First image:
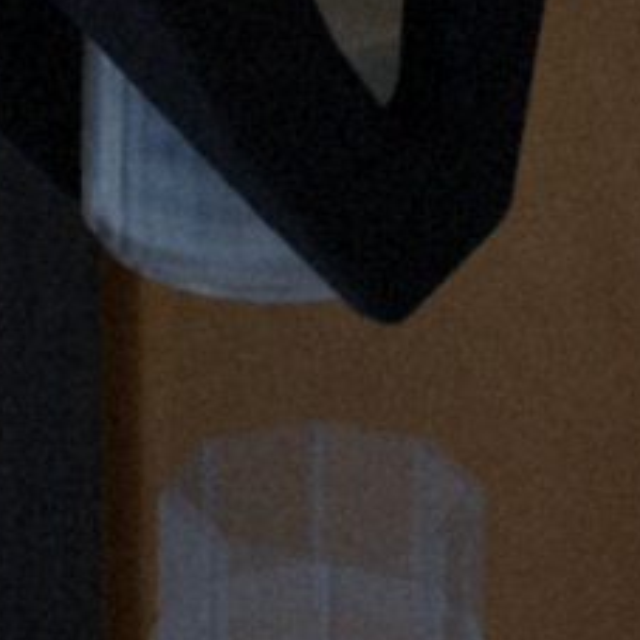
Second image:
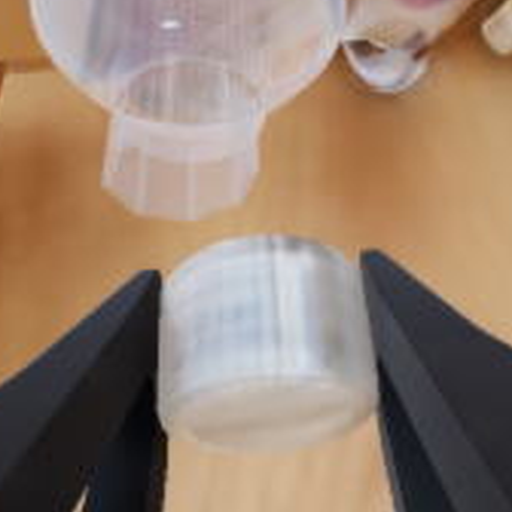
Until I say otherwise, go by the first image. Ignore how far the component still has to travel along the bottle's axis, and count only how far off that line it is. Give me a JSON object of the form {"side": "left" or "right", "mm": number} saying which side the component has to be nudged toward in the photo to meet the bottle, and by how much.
{"side": "right", "mm": 3.6}
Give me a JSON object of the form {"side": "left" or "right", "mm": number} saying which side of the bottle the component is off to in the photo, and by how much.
{"side": "left", "mm": 3.6}
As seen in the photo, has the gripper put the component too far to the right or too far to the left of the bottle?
It has put it too far to the left.
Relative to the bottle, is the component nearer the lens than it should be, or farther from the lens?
Farther
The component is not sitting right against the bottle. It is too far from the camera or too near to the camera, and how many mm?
Too far from the camera, by 13.0 mm.
